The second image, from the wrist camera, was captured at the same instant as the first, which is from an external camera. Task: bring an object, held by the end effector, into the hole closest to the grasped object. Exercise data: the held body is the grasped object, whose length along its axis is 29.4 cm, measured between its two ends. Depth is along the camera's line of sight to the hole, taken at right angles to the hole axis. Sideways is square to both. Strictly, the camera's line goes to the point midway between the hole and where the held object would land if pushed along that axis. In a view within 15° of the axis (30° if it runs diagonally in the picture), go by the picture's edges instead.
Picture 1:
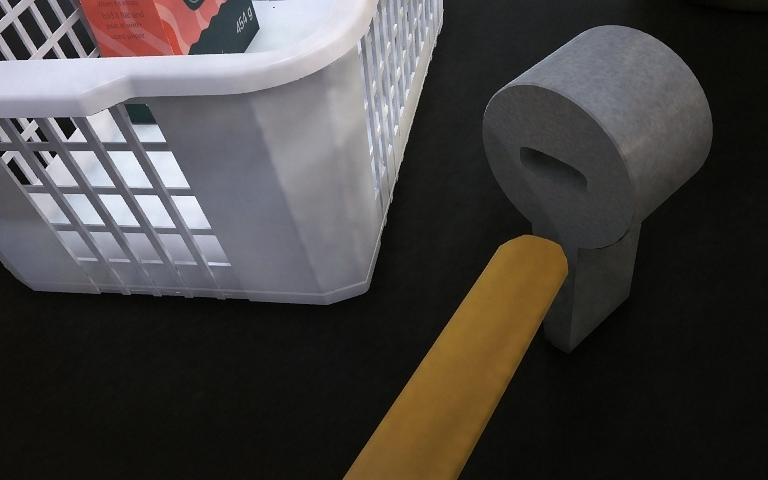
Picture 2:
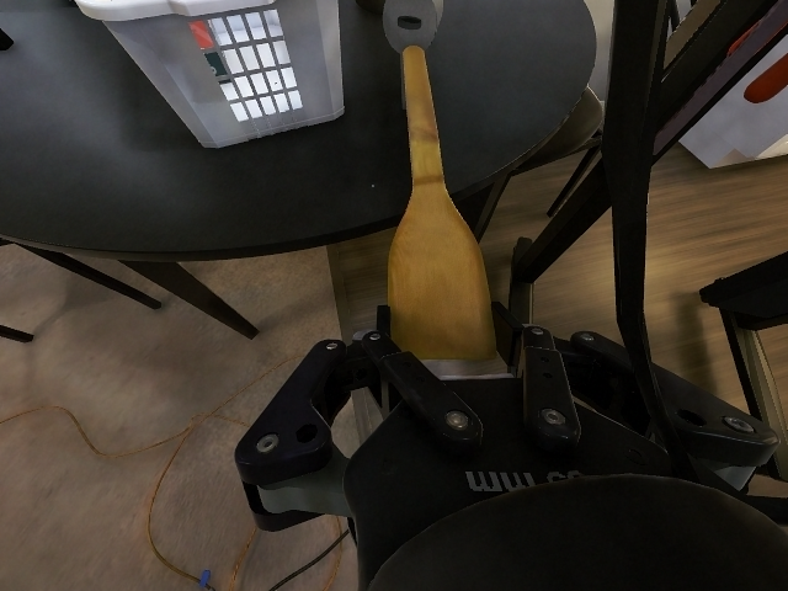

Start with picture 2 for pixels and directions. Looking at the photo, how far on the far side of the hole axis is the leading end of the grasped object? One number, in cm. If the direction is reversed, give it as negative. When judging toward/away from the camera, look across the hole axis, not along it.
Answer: 0.9
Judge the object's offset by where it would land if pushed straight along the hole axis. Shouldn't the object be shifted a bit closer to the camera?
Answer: Yes
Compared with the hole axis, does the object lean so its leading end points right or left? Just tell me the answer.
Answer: Left
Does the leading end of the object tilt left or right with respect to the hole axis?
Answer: Left
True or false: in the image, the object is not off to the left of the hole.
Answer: True
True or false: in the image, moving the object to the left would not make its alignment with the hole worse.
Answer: True
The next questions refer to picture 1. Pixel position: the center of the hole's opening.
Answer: (552, 170)
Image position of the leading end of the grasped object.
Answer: (541, 244)
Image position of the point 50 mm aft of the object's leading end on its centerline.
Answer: (455, 390)
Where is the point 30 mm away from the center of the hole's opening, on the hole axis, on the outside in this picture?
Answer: (476, 230)
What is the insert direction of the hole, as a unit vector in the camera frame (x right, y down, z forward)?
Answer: [0.74, -0.55, 0.40]
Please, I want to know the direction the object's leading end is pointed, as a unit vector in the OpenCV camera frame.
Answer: [0.52, -0.68, 0.51]
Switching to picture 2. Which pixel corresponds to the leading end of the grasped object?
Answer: (412, 49)
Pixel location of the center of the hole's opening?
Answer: (409, 23)
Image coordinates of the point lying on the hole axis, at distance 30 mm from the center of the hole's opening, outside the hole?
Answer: (402, 38)
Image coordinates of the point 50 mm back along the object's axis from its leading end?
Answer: (416, 82)
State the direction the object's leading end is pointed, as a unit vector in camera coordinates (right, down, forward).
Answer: [-0.03, -0.93, 0.37]
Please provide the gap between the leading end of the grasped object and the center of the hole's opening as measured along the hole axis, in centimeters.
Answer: 1.3 cm
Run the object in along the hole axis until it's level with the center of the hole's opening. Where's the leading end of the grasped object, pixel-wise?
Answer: (415, 42)
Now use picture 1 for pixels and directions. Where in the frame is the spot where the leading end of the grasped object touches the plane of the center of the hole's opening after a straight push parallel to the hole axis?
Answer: (573, 218)
